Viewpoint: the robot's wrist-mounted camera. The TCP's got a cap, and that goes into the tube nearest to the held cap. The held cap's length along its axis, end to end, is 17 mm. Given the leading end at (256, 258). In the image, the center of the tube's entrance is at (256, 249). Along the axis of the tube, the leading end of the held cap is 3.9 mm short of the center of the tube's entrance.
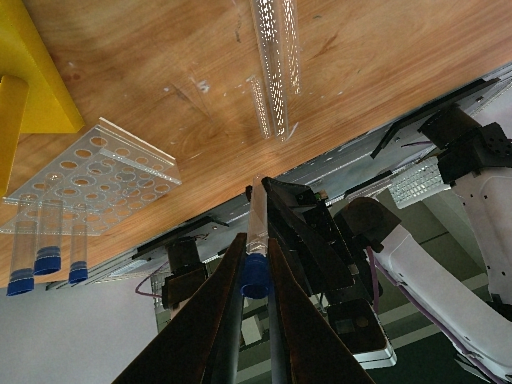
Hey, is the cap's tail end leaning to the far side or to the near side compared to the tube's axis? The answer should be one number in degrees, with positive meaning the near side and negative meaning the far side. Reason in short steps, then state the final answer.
If it were straight, the cap would be seen about 56° from end-on
It's seen about 53° from end-on
Its tail end leans 56 - 53 = 3° to the near side, so its leading end points to the far side
=> 3

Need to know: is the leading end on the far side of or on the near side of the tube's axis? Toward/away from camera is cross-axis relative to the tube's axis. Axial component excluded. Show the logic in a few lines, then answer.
Leading end at (256, 258), tube at (256, 249)
Gap along the axis ≈ 3.9 mm
Pushed straight in, it lands at (256, 252)
Its miss has a component of 2.5 px to the far side
Scale that way ≈ 1.2 px/mm
Offset = 2.5 / 1.2 = 2.1 mm
=> far side
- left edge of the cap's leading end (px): (245, 257)
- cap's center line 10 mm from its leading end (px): (255, 277)
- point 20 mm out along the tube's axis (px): (254, 288)
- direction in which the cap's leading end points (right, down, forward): [0.04, -0.53, 0.85]
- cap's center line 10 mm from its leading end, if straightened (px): (255, 277)
